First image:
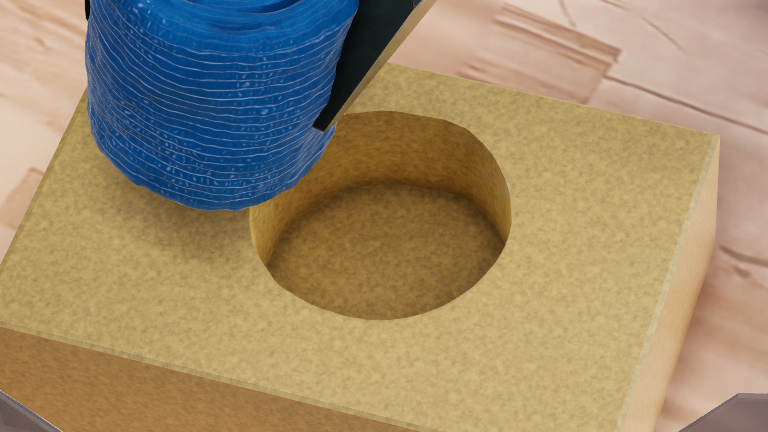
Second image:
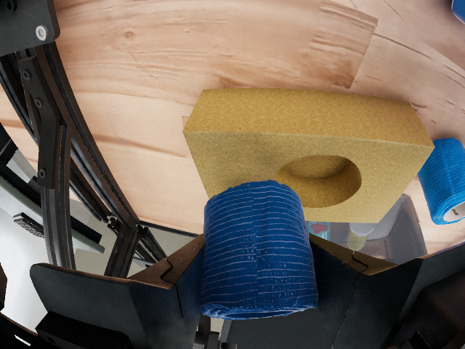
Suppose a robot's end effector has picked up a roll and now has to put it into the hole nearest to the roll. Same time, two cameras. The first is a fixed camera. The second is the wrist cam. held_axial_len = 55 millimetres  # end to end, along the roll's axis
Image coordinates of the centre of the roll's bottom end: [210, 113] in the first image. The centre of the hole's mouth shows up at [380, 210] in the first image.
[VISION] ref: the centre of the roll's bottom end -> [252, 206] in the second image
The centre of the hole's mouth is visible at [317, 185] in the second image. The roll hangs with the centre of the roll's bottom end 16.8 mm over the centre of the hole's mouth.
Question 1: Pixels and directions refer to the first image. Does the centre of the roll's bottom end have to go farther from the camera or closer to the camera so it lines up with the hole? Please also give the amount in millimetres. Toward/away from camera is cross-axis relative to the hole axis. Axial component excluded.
closer, 16.4 mm
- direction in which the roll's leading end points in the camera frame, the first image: [-0.13, 0.57, 0.81]

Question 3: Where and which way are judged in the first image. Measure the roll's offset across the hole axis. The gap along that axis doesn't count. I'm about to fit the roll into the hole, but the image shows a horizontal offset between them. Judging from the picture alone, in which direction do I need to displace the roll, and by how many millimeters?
Right, 30.5 mm.
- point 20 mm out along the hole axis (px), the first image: [374, 149]
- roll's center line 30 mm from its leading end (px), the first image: [223, 18]

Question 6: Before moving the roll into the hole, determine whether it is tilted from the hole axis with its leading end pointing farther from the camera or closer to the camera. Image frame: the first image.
farther

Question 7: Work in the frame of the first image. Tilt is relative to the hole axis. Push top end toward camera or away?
away
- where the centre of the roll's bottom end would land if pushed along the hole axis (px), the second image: [256, 179]
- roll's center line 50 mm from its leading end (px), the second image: [258, 305]
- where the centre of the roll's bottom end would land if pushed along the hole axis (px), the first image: [219, 165]
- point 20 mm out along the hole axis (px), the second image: [318, 217]
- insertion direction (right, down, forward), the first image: [0.06, 0.59, 0.81]

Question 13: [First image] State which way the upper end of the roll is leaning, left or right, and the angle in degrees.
Right, 10 degrees
